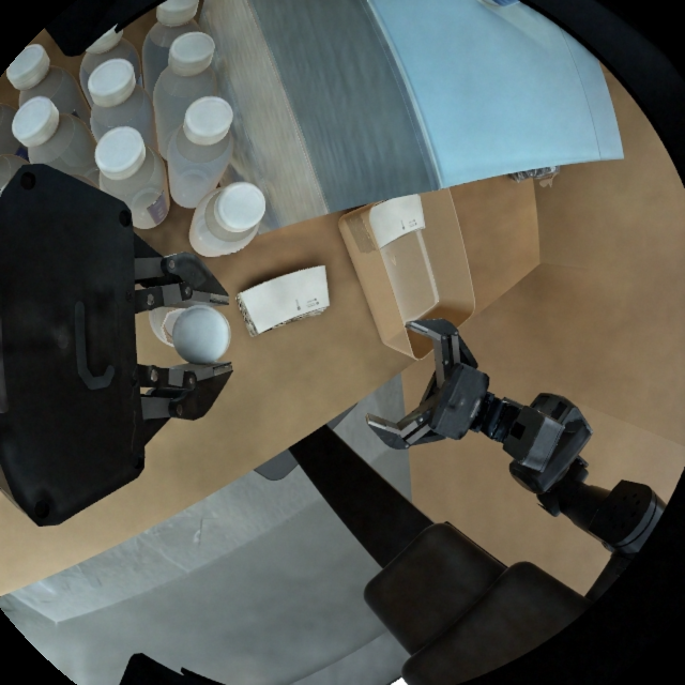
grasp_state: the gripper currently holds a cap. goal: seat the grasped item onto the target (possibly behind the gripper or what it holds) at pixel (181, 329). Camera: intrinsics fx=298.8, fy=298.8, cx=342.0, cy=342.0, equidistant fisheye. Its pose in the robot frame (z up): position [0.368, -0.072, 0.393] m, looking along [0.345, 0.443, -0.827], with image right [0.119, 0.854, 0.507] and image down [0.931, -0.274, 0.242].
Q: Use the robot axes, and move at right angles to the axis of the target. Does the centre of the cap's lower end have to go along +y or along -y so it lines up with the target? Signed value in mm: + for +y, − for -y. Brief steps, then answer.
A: Move right ≈ -13.1 mm, along [0.14, 0.99, 0.00]
Move down in the image ≈ -1.7 mm, along [0.99, -0.14, 0.00]
y: -13.1 × 0.99 + -1.7 × -0.14 = -12.7 mm
So: -12.7

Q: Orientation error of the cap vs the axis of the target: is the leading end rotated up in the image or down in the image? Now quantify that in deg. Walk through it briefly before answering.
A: Leading end at (203, 334)
10 mm back along its center line: (201, 335)
If it were straight, that would be at (205, 338)
The difference has a component of 4.2 px up in the image
At about 1.79 px/mm, that's 4.2 / 1.79 = 2.3 mm
Its rear end leans asin(2.3 / 10) = 13° that way, so its leading end points down in the image
So: down, 13°

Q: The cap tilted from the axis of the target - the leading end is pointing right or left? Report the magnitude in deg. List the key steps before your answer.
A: Leading end at (203, 334)
10 mm back along its center line: (201, 335)
If it were straight, that would be at (205, 338)
The difference has a component of 3.2 px left
At about 1.77 px/mm, that's 3.2 / 1.77 = 1.8 mm
Its rear end leans asin(1.8 / 10) = 10° that way, so its leading end points right
So: right, 10°

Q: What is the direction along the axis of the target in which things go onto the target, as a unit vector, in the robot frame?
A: [0.00, 0.00, -1.00]

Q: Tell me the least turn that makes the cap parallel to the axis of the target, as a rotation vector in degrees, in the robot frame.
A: [-8, 15, 0]

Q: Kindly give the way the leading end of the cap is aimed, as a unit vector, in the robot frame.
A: [0.26, 0.14, -0.96]

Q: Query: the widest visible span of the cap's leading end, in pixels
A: 56 px

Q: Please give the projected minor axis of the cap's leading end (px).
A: 53 px

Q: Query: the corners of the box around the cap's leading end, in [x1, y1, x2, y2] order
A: [177, 306, 230, 362]

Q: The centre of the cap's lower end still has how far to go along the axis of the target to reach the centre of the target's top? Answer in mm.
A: Unclear from nearly end-on: roughly 10 to 31 mm. A look from the side would help.

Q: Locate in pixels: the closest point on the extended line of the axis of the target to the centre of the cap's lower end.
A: (181, 335)

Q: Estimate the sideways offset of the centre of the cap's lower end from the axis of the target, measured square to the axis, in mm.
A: 13.2 mm

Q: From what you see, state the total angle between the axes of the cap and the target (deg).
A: 17°
